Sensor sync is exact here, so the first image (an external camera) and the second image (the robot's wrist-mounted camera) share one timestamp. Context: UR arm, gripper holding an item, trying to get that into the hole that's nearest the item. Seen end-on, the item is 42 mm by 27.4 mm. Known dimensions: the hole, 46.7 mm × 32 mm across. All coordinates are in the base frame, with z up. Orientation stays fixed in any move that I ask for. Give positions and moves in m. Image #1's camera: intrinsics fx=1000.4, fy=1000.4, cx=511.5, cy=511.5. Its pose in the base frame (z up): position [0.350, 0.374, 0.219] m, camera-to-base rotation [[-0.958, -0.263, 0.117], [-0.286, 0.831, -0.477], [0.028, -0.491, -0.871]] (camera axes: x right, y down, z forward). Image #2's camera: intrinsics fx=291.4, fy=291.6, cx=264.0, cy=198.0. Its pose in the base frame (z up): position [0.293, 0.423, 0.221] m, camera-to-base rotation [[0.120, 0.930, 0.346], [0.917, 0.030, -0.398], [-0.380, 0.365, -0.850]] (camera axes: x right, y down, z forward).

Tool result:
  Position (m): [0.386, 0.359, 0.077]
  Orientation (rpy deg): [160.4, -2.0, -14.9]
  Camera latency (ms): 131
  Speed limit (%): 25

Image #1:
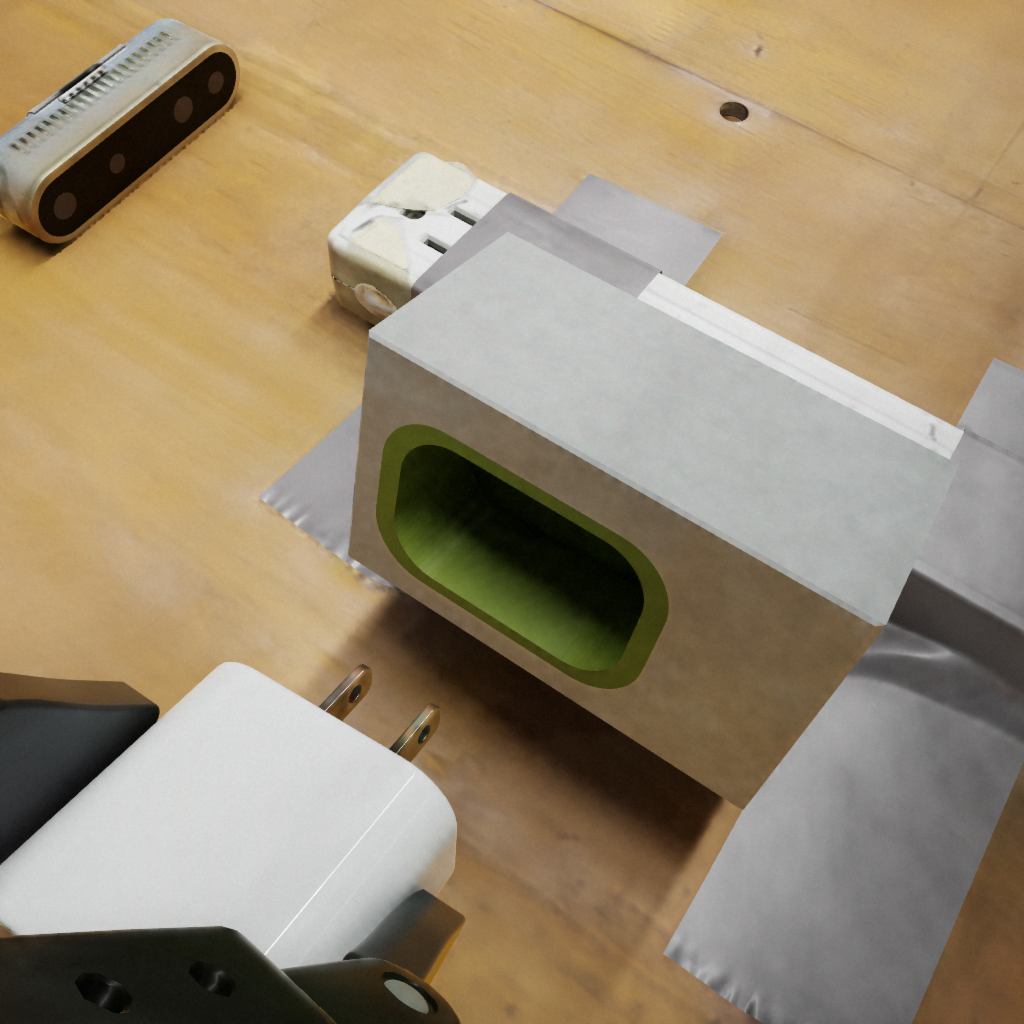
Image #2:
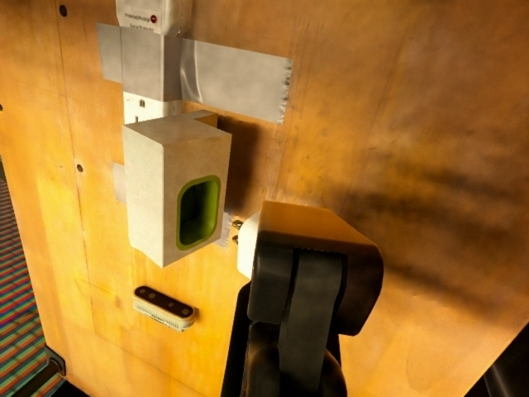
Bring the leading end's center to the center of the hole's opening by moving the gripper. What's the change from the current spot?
[-0.009, -0.027, -0.003]
